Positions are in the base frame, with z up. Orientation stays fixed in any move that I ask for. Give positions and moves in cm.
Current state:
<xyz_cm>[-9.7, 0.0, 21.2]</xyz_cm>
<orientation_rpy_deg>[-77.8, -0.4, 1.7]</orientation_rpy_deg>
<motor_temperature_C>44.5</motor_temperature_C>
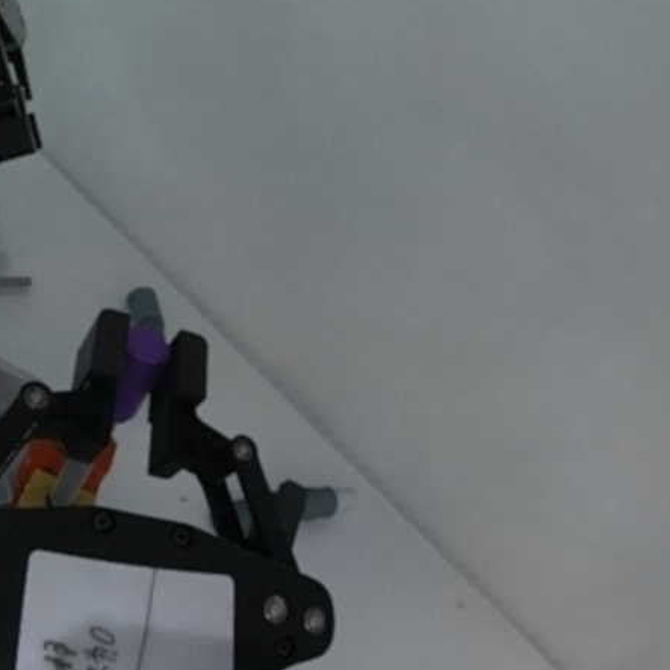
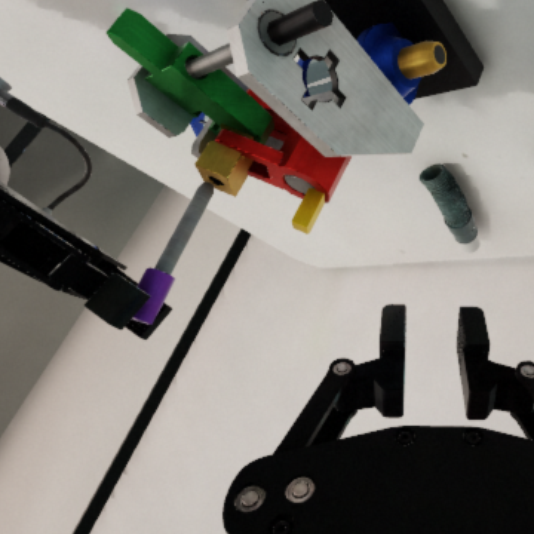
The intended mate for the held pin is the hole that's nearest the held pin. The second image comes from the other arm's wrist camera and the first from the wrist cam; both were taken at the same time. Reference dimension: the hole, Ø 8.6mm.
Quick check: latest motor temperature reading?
44.5 C

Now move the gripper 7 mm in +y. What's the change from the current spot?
[0.0, 0.7, 0.0]
